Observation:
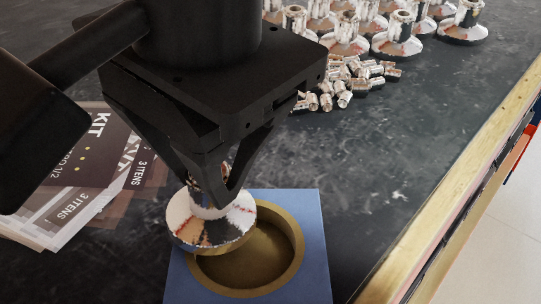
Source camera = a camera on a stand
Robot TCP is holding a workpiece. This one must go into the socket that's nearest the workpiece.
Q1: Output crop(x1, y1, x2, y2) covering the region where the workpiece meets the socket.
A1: crop(90, 24, 370, 304)
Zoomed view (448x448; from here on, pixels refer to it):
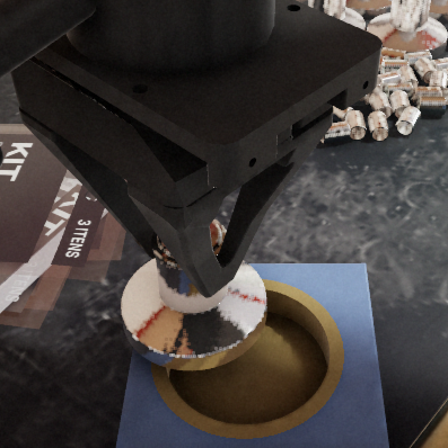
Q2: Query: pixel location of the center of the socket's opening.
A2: x=247, y=350
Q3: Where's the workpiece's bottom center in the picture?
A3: x=195, y=311
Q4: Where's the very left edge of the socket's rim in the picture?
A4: x=165, y=359
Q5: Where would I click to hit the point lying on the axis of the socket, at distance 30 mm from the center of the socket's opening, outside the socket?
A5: x=245, y=300
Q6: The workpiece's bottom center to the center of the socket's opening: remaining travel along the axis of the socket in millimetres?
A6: 3.1 mm
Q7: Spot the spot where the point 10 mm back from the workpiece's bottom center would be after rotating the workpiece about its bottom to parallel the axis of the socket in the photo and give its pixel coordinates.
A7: x=193, y=295
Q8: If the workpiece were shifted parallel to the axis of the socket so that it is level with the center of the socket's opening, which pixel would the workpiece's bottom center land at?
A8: x=196, y=316
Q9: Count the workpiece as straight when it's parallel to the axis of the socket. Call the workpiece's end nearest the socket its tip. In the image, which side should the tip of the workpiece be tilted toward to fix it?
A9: Right
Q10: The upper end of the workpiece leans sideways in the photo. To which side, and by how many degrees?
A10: Right, 2°
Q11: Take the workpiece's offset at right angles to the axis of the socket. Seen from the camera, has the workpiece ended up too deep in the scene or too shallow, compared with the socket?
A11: Too deep
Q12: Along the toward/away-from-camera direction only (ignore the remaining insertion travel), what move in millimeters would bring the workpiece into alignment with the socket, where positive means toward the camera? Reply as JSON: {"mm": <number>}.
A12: {"mm": 19.1}
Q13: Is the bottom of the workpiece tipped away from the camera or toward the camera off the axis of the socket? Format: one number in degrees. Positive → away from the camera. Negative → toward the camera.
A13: -1
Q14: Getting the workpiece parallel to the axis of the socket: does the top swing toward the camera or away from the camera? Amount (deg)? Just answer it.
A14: Toward, 1°
